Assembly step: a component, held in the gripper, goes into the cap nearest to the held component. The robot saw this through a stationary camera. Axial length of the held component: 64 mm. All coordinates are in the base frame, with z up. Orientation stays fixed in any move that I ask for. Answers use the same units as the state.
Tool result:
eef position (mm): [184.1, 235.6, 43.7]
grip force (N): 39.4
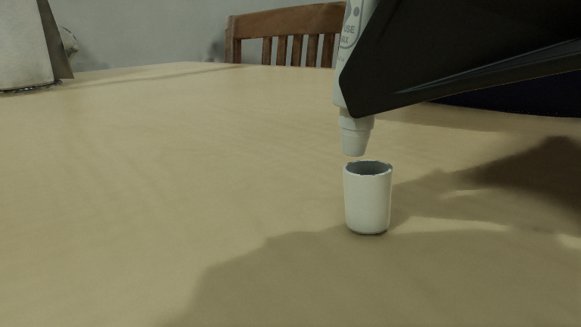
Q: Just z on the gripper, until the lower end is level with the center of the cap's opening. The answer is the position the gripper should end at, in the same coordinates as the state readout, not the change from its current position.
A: [184.1, 235.6, 39.9]
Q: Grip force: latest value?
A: 39.4 N
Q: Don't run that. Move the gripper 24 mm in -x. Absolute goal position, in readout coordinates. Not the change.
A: [160.1, 235.6, 43.7]
